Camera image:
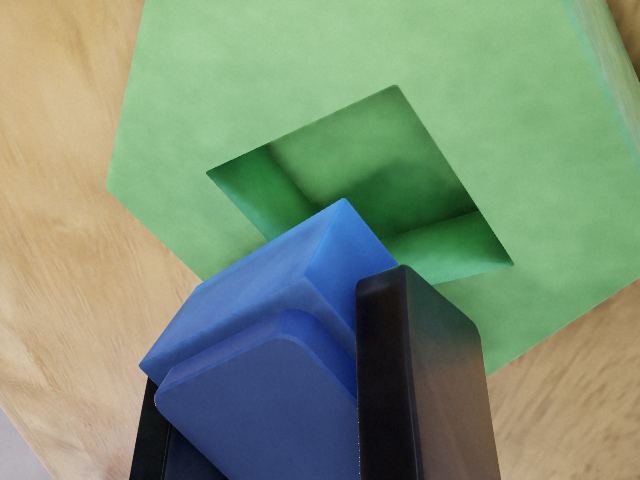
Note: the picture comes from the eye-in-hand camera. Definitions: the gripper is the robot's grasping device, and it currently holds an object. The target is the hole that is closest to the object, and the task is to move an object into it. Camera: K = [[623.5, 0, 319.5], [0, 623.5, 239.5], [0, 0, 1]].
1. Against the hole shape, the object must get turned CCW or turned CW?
CW
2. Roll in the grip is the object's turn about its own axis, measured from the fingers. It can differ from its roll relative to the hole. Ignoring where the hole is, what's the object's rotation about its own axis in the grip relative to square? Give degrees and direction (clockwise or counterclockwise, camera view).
7.1° counterclockwise
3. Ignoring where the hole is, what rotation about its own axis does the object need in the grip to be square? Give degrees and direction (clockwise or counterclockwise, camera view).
7.1° clockwise
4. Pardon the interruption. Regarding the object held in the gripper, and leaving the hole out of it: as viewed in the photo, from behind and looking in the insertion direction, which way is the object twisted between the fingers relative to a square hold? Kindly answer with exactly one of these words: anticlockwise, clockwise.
anticlockwise
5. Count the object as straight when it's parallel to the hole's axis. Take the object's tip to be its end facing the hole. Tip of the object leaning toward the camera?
No
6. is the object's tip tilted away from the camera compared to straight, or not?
yes
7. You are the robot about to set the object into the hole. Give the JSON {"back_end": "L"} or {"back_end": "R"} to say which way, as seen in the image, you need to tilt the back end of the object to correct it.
{"back_end": "R"}
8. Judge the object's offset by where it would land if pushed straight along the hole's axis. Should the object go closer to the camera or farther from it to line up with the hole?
Closer
